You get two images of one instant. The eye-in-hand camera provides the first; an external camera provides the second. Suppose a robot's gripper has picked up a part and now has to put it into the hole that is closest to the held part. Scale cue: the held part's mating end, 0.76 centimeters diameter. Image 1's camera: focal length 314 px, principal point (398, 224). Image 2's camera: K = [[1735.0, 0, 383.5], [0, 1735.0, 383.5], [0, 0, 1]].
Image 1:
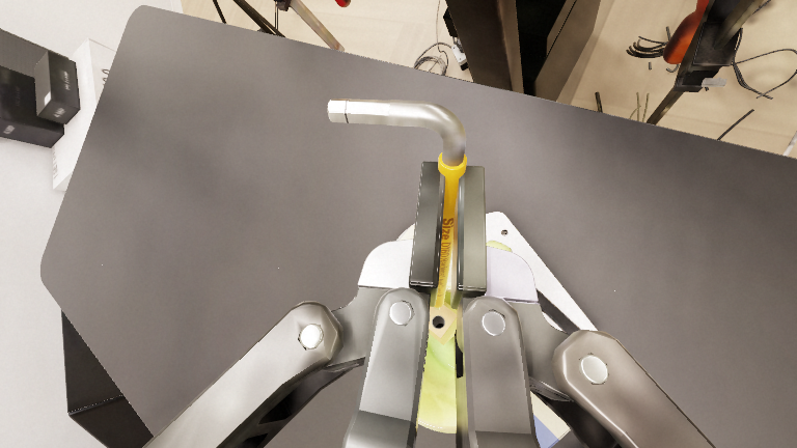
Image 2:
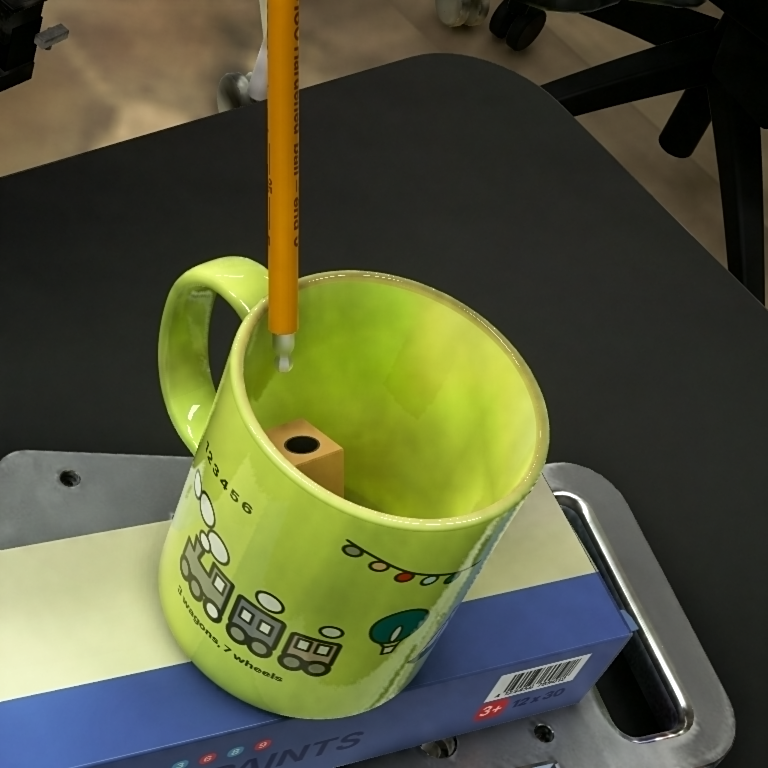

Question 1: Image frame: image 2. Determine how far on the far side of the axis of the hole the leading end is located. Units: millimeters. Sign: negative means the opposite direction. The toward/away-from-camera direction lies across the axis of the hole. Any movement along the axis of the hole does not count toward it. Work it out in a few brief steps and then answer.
Image 2: leading end at (283, 370), hole at (302, 444)
Image 1: leading end at (437, 306), hole at (438, 322)
Let g be the gap along the axis, d the offset away from image 2's camera, and s the offset to the right in image 2
s ≈ -4.4 mm
In image 2 it looks 19.4 mm out along the axis: 0.86 g + 0.51 d = 19.4
In image 1 it looks 2.5 mm across the axis (right is positive): 1.0 d + 0.02 s = 2.5
Solving: g = 21.0 mm, d = 2.6 mm
=> 2.6
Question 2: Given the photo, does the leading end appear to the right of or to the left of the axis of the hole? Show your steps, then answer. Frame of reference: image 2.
Leading end at (283, 370), hole at (302, 444)
Gap along the axis ≈ 21.1 mm
Pushed straight in, it lands at (285, 440)
Its miss has a component of 16.7 px left
Scale that way ≈ 3.77 px/mm
Offset = 16.7 / 3.77 = 4.4 mm
=> left
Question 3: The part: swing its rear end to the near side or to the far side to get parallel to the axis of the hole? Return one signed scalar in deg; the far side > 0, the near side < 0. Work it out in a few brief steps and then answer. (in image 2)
If it were straight, the part would be seen about 62° from end-on
It's seen about 68° from end-on
Its rear end leans 68 - 62 = 6° to the far side, so its leading end points to the near side
=> -6
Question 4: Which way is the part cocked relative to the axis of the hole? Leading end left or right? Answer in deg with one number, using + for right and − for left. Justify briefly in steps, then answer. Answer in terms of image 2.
Leading end at (283, 370)
50 mm back along its center line: (283, 184)
If it were straight, that would be at (278, 191)
The difference has a component of 4.4 px right
At about 4.04 px/mm, that's 4.4 / 4.04 = 1.1 mm
Its rear end leans asin(1.1 / 50) = 1° that way, so its leading end points left
=> -1
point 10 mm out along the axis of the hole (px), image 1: (437, 318)
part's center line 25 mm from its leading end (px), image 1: (438, 294)
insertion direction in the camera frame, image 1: [0.19, 0.49, 0.85]
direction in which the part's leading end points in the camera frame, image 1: [0.08, 0.51, 0.86]
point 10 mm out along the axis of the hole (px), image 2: (301, 412)
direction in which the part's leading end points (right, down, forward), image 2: [-0.02, 0.92, 0.39]
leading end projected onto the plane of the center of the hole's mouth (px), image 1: (439, 314)
